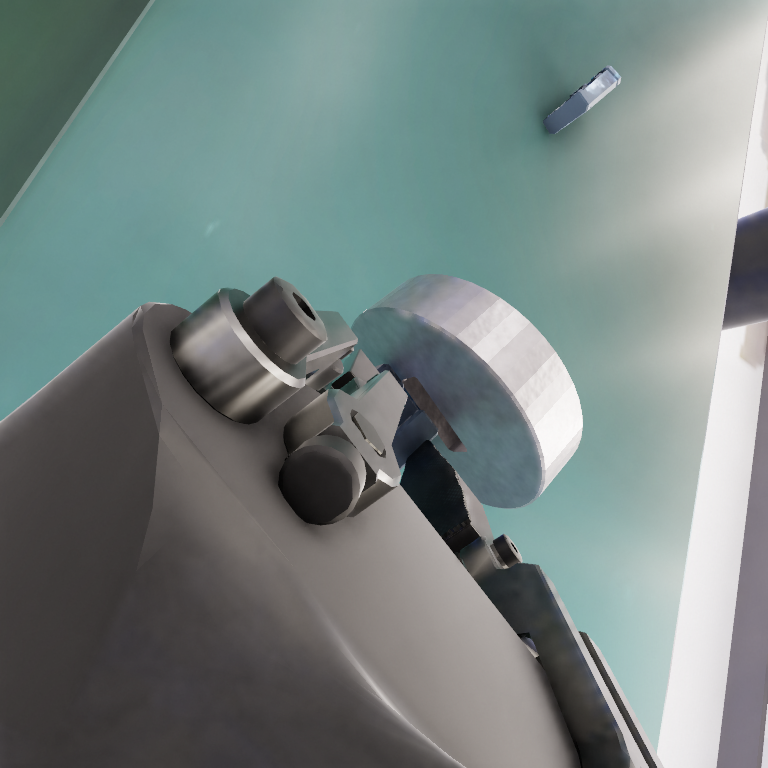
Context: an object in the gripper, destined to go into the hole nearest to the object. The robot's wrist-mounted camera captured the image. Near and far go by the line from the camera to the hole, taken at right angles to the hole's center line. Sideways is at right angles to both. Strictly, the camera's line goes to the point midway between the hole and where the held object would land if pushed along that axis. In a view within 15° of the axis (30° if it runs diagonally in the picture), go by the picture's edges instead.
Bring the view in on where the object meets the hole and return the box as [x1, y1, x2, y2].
[330, 270, 540, 480]
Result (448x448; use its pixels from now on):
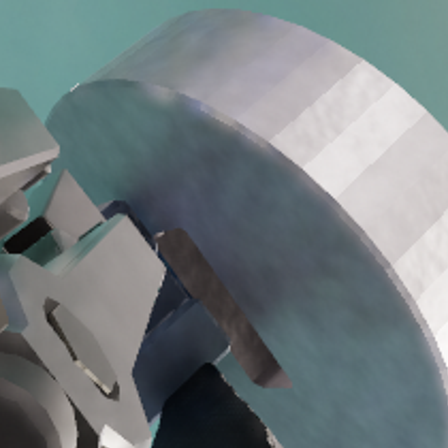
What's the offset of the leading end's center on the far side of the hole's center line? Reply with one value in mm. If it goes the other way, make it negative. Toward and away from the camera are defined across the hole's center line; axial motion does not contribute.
3
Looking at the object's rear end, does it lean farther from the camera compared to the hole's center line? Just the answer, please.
yes
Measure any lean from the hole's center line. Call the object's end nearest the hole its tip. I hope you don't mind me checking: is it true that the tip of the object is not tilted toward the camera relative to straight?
No
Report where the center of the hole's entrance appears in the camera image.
(221, 310)
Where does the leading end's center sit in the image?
(168, 272)
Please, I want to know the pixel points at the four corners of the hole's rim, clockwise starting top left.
(148, 236), (182, 226), (295, 387), (256, 387)
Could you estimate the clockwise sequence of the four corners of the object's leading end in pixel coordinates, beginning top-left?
(100, 201), (122, 194), (238, 346), (210, 344)
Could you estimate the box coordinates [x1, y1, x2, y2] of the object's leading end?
[100, 194, 238, 346]
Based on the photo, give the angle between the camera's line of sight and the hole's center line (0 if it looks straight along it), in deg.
63
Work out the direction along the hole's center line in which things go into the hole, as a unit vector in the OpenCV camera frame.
[0.69, -0.59, 0.43]
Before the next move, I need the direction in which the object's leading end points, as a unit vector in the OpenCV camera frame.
[0.72, -0.62, 0.31]
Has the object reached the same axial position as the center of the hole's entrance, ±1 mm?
yes
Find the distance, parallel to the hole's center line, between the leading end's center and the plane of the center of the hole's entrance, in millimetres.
1 mm
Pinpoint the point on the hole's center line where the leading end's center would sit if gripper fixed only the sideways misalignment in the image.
(217, 314)
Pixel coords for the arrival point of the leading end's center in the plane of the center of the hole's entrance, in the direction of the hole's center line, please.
(172, 269)
